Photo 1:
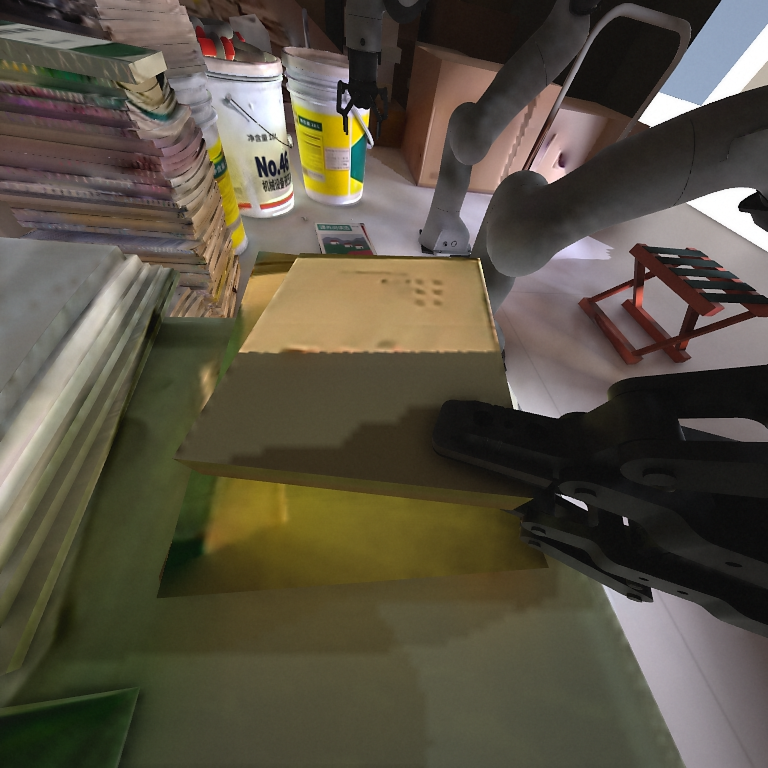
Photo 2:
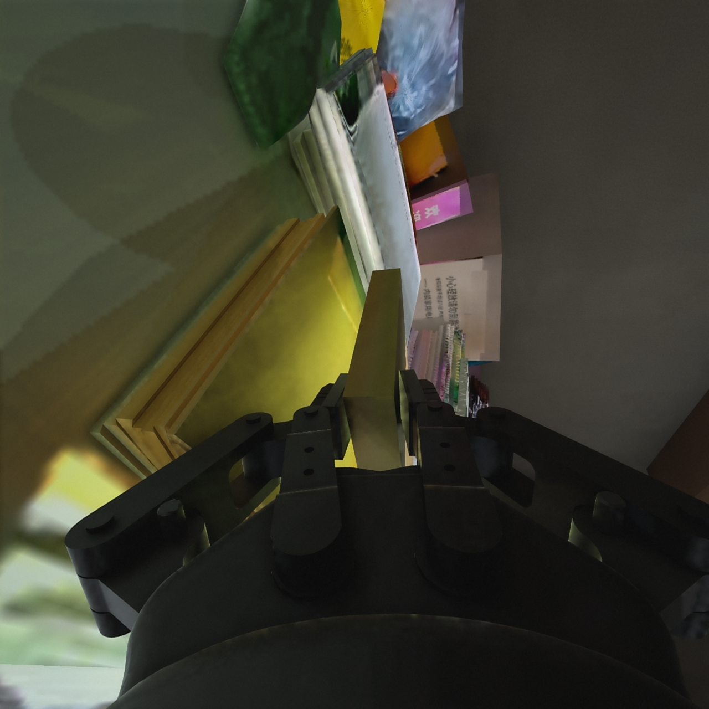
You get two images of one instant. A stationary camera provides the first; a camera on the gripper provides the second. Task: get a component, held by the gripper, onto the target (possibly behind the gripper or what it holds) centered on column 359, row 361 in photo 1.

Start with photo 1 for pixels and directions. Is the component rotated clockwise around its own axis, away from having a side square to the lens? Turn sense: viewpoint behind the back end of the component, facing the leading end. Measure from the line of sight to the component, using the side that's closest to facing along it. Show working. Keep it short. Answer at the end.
Across its leading end, its midline runs from (268, 344) to (487, 358)
Square to the camera, that would run from (262, 360) to (482, 343)
So it's rolled about 11° clockwise
Answer: yes
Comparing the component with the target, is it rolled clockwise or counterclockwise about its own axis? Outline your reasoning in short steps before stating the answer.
Across its leading end, its midline runs from (268, 344) to (487, 358)
Matched to the target, that would run from (262, 360) to (482, 342)
So it's rolled about 11° clockwise
Answer: clockwise
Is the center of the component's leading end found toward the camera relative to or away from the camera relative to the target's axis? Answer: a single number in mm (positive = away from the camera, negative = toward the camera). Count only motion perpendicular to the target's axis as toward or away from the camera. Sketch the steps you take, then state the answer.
Photo 1: leading end at (373, 351), target at (359, 361)
Photo 2: leading end at (378, 424), target at (353, 420)
Let g be the gap along the axis, d the offset away from photo 1's camera, and s the offset to the right in photo 1
s ≈ 8.1 mm
In photo 1 it looks 6.8 mm out along the axis: 0.62 g + 0.79 d - 0.03 s = 6.8
In photo 2 it looks 16.3 mm out along the axis: 0.94 g + 0.27 d - 0.23 s = 16.3
Solving: g = 21.6 mm, d = -8.1 mm
Answer: -8.1
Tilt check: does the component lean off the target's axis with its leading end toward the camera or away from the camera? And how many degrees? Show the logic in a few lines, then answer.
Leading end at (373, 351)
10 mm back along its center line: (372, 339)
If it were straight, that would be at (375, 340)
The difference has a component of 0.9 px away from the camera
At about 1.29 px/mm, that's 0.9 / 1.29 = 0.7 mm
Its back end leans asin(0.7 / 10) = 4° that way, so its leading end points toward the camera
Answer: toward, 4°
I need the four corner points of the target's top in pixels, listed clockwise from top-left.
(258, 251), (443, 266), (548, 565), (133, 617)
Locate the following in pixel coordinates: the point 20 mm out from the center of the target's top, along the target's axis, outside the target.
(361, 341)
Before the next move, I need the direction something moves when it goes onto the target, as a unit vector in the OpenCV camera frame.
[-0.14, 0.54, 0.83]
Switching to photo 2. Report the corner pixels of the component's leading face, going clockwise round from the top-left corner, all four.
(372, 268), (392, 433), (384, 594), (341, 400)
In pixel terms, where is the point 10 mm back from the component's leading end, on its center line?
(393, 424)
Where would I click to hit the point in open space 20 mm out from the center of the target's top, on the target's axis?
(380, 422)
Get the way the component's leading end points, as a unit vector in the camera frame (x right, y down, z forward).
[-0.98, 0.05, 0.19]
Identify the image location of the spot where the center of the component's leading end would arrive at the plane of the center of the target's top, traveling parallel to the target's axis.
(347, 421)
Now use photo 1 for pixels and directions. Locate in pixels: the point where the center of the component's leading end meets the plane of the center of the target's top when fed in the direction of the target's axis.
(370, 372)
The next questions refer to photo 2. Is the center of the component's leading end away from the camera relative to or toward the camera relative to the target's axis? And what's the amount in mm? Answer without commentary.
toward, 11.3 mm
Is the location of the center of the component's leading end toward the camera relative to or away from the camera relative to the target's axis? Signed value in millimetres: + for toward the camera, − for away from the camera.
11.3
